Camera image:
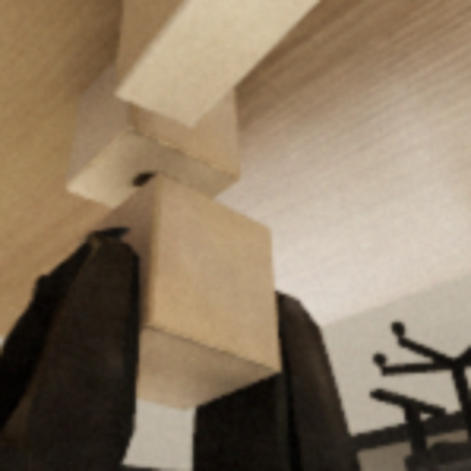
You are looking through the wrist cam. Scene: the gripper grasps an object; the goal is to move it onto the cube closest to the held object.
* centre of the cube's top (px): (153, 185)
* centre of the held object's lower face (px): (175, 233)
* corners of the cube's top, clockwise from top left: (61, 191), (130, 128), (245, 180), (171, 231)
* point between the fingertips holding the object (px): (176, 284)
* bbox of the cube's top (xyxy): [61, 128, 245, 231]
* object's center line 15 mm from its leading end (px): (172, 298)
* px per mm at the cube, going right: 4.3
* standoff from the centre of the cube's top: 0.0139 m
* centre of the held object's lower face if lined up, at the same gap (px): (150, 239)
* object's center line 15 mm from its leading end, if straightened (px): (174, 300)
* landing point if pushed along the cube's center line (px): (176, 179)
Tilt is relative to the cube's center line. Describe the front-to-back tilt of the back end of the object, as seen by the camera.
Leaning toward the camera
